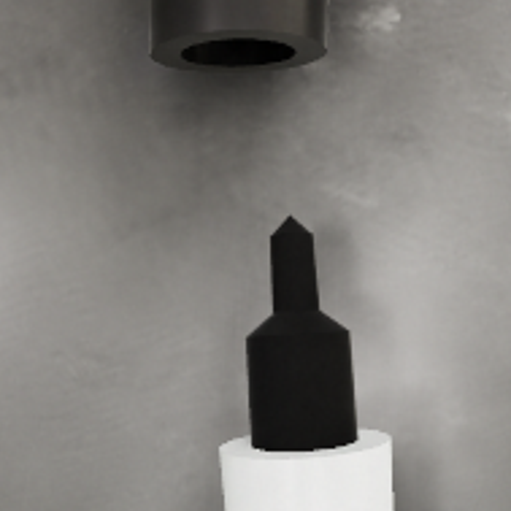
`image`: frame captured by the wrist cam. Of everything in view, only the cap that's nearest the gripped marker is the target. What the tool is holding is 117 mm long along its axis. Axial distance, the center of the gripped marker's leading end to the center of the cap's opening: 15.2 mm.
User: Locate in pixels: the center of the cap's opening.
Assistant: [238, 53]

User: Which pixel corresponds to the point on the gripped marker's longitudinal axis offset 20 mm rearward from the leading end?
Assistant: [304, 431]

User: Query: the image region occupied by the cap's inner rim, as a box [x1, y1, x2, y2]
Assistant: [180, 38, 296, 66]

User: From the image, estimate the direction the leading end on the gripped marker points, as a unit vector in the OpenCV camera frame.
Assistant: [-0.06, -0.99, -0.08]

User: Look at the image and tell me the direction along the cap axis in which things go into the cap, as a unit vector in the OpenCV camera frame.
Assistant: [-0.01, -0.97, -0.26]

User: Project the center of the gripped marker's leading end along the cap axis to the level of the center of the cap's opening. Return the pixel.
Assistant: [288, 53]

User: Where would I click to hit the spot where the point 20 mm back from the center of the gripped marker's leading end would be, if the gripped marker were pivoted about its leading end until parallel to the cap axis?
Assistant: [293, 422]

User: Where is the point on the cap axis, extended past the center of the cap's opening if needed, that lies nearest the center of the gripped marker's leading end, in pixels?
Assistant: [240, 215]

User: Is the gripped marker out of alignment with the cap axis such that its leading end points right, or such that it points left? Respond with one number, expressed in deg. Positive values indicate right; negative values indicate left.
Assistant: -2.3

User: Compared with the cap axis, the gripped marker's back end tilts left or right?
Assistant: right

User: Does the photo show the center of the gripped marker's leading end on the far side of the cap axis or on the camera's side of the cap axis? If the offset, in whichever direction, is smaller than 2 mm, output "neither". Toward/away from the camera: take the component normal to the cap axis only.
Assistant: neither

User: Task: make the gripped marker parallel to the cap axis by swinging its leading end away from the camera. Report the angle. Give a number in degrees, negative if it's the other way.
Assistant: -10.5

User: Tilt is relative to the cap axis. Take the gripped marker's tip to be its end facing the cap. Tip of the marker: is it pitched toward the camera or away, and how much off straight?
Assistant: Away, 10.5°

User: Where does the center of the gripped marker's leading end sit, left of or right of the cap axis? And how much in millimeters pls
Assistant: right, 4.6 mm

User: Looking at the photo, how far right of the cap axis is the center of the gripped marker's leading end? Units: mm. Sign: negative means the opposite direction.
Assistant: 4.6

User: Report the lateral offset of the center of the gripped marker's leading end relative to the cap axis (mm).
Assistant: 4.6 mm
